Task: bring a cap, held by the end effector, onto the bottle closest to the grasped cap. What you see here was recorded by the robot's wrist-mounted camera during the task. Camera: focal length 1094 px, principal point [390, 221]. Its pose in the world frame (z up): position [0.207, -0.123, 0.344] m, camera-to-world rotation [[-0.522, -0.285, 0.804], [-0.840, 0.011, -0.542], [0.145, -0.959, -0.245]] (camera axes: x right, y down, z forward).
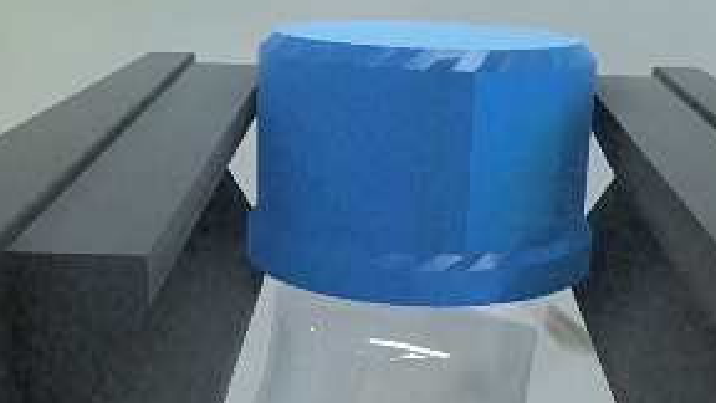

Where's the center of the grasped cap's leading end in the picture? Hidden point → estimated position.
[417, 251]

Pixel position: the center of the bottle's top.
[407, 306]

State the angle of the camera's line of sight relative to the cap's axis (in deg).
74 deg

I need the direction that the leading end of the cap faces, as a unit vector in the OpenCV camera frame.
[-0.03, 0.97, 0.26]

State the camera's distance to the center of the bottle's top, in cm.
10.7 cm

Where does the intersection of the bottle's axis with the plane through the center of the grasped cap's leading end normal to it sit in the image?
[416, 252]

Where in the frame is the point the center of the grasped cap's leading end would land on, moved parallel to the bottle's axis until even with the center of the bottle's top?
[409, 305]

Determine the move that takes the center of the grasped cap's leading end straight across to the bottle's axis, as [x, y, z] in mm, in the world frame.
[-0.3, 0.4, 0.0]

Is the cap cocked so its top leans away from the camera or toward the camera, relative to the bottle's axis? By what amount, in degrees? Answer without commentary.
toward, 1 deg

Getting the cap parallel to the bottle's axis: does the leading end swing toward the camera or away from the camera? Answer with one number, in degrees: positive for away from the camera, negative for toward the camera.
-1

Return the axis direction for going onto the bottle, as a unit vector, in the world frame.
[0.00, 0.00, -1.00]

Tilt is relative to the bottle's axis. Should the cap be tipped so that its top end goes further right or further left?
right

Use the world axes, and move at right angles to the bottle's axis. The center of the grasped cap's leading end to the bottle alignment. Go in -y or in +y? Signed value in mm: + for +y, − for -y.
0
